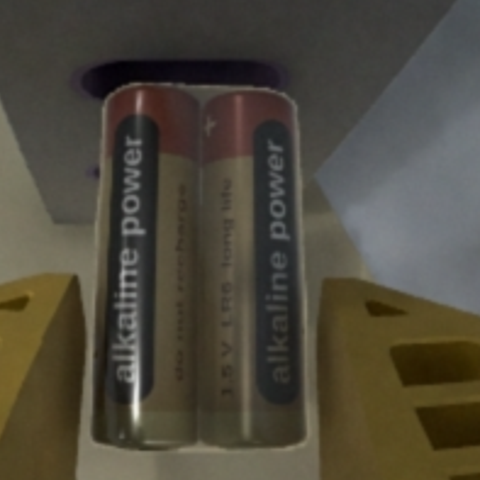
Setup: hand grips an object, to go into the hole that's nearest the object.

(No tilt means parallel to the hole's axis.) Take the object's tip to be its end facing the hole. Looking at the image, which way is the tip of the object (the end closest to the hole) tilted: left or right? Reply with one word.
right
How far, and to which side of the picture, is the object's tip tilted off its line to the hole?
3° to the right
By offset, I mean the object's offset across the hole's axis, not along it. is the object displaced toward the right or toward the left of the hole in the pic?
toward the right
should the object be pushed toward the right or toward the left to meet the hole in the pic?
toward the left
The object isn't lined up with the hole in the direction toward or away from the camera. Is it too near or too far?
Too near
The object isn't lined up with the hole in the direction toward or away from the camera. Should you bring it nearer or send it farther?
Farther
